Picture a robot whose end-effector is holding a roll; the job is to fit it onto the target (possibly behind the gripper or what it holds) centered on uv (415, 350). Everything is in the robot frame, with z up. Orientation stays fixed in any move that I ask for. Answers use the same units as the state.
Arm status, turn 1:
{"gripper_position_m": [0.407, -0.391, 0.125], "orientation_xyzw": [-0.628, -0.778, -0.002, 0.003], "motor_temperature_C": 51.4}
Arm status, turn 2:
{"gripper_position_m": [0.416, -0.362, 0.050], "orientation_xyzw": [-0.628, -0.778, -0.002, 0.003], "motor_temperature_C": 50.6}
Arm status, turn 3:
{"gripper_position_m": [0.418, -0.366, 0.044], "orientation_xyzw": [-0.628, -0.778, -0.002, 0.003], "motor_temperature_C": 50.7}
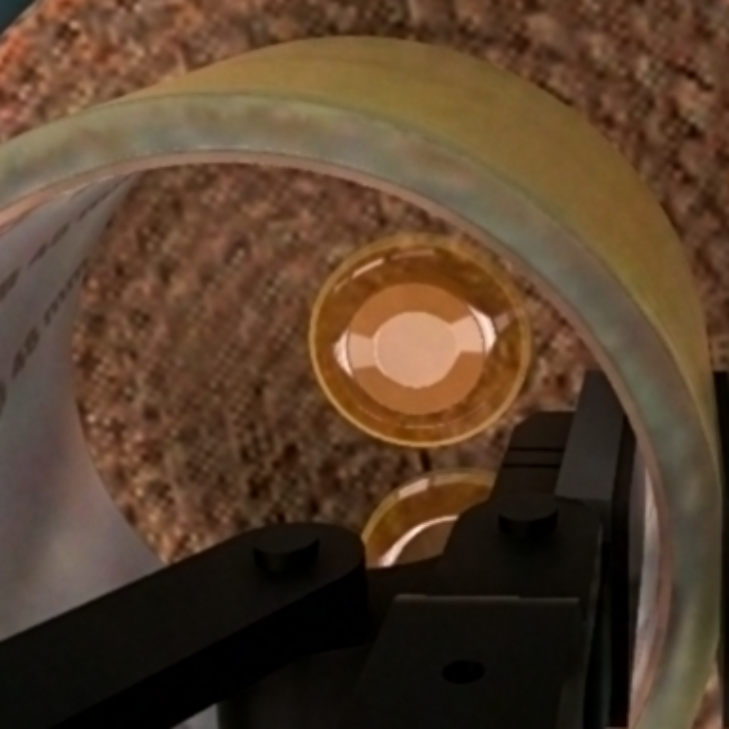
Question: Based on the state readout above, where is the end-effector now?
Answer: [0.418, -0.366, 0.044]
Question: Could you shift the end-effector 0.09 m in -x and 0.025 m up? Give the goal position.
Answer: [0.328, -0.366, 0.069]
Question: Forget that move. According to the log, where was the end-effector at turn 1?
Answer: [0.407, -0.391, 0.125]
